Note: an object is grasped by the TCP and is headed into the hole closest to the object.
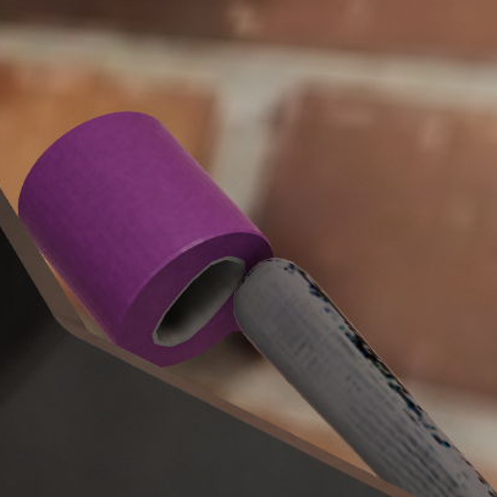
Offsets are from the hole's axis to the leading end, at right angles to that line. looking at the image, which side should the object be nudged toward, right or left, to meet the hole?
left

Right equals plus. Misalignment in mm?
9.6 mm

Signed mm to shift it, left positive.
9.6 mm
